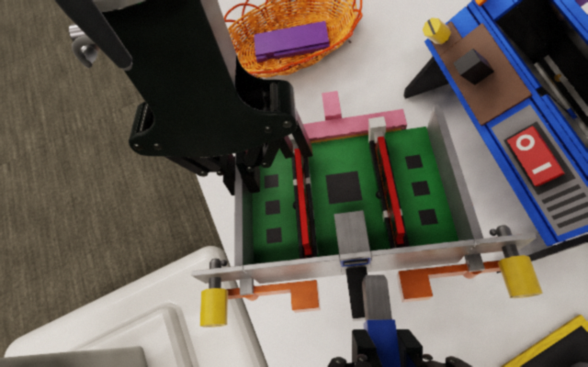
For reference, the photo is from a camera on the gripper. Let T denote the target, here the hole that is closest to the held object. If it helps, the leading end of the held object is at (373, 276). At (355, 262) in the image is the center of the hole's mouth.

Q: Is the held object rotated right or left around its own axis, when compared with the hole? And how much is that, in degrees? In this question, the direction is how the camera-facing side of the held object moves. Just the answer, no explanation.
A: Right, 8.9°
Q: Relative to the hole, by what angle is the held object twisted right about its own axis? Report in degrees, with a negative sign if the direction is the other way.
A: +8.9
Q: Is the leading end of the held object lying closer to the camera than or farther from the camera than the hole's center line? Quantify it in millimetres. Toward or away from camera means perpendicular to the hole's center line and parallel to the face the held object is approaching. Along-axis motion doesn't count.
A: Can't tell exactly from this view: probably between 8.0 mm closer and 2.0 mm farther. I'd look again from closer, or from another side.
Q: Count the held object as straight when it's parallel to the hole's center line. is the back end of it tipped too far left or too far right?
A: left
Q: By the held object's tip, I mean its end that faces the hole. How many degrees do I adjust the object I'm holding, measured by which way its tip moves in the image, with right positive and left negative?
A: -3.0°
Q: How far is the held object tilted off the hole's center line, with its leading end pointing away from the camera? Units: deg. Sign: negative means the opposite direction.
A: +2.3
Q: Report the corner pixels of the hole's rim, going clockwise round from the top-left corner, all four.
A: (343, 261), (367, 258), (367, 263), (344, 265)
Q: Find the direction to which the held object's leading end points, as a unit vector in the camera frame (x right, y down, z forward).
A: [-0.01, -0.88, 0.48]
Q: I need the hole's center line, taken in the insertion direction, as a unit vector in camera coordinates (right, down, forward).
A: [-0.06, -0.89, 0.46]
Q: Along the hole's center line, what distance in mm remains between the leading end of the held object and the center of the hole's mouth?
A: 9.1 mm
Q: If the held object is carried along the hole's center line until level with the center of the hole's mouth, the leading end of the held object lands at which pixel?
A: (371, 259)
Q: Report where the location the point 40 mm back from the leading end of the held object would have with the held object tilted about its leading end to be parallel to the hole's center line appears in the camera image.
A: (387, 358)
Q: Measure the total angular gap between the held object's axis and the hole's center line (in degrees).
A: 3.8°
